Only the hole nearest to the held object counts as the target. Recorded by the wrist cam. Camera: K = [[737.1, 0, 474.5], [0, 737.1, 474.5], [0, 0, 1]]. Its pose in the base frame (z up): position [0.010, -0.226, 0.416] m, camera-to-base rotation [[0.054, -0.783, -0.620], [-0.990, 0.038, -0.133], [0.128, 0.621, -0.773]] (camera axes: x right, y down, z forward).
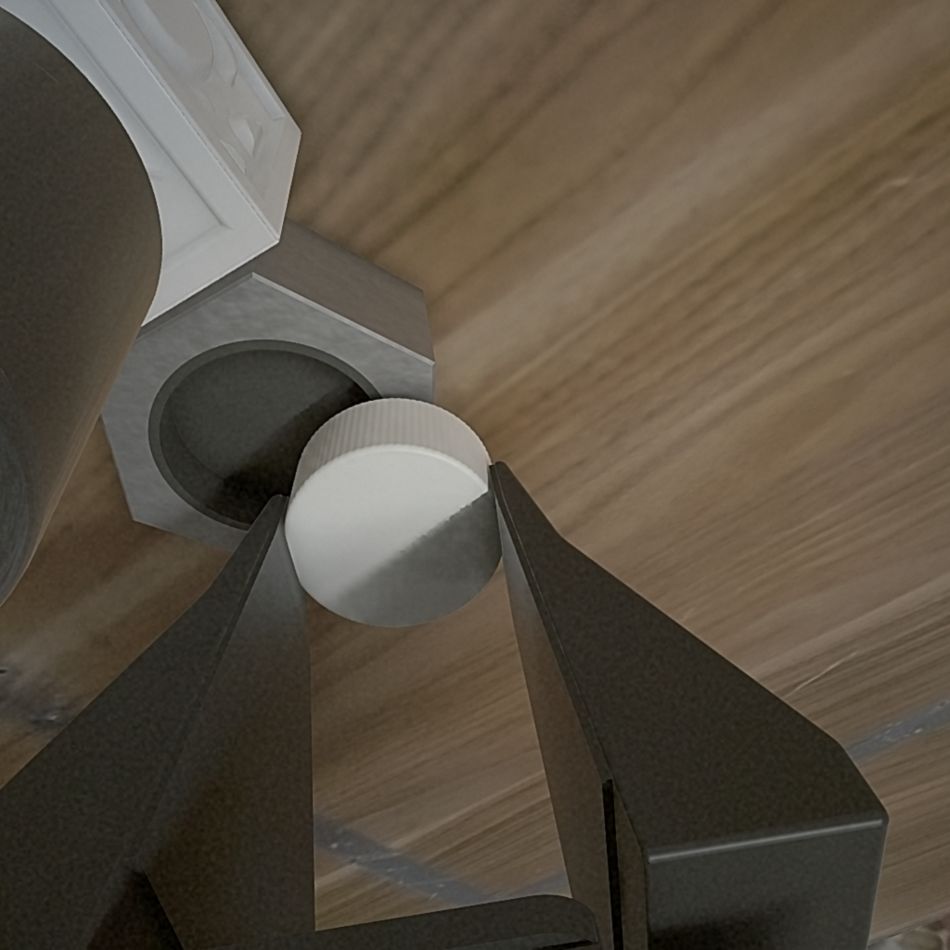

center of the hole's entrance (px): [276, 446]
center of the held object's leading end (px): [396, 488]
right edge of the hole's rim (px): [386, 450]
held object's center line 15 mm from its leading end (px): [395, 532]
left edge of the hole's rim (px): [160, 442]
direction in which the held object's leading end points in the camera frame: [-0.08, -0.49, 0.87]
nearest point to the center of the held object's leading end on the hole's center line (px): [272, 473]
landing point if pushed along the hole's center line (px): [394, 462]
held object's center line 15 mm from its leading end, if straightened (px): [400, 543]
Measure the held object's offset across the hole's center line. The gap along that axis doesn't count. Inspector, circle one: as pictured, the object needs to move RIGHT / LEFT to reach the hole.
Left
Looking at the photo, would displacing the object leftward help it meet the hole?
Yes
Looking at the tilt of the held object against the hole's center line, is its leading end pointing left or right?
right
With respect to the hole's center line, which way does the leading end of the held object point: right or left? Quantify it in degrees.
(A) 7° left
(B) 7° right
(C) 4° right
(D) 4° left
C
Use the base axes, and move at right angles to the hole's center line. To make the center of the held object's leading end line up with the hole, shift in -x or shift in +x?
+x
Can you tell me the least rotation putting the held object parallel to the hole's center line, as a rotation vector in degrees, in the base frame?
[3, -9, 0]
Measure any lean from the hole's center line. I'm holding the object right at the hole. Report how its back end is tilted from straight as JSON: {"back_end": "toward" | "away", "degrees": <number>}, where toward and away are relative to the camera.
{"back_end": "toward", "degrees": 9}
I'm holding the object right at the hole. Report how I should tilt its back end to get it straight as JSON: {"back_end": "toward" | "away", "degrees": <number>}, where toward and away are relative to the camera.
{"back_end": "away", "degrees": 9}
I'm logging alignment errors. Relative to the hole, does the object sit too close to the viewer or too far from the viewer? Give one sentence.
It sits too far from the viewer.
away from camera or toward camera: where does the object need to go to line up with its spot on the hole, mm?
toward camera, 2.8 mm
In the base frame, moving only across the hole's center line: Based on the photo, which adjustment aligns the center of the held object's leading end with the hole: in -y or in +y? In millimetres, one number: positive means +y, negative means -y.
+22.3
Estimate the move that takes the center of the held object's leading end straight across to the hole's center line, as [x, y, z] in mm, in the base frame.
[4.7, 22.3, 0.0]
